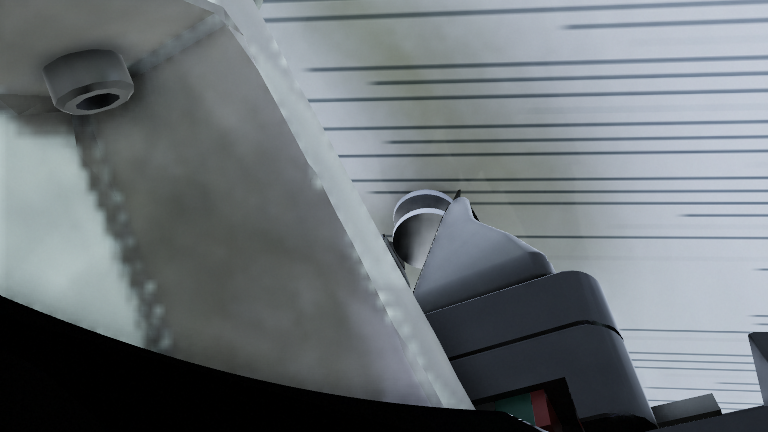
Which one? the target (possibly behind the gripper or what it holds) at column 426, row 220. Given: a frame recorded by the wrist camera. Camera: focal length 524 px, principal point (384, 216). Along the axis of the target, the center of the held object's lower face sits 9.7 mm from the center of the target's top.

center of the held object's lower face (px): (428, 235)
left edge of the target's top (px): (393, 219)
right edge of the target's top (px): (460, 221)
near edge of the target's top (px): (426, 193)
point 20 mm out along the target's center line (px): (425, 267)
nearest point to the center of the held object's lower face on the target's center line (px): (425, 241)
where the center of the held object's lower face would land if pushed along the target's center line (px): (428, 214)
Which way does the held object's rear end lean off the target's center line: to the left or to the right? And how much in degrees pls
0°
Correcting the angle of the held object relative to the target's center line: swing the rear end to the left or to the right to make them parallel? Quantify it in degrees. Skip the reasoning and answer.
0°
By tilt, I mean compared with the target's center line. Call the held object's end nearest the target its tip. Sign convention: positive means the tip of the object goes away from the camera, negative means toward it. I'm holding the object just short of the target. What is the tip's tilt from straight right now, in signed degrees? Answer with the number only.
5
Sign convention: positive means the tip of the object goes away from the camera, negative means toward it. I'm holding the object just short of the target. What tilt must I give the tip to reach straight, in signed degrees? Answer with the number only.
-5
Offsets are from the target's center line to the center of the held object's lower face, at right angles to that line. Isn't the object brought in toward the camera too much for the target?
Yes
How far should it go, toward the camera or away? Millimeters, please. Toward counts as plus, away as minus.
-2 mm
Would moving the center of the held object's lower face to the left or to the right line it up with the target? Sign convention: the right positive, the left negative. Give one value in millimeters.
-1
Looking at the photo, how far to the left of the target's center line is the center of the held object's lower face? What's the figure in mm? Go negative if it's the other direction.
-1
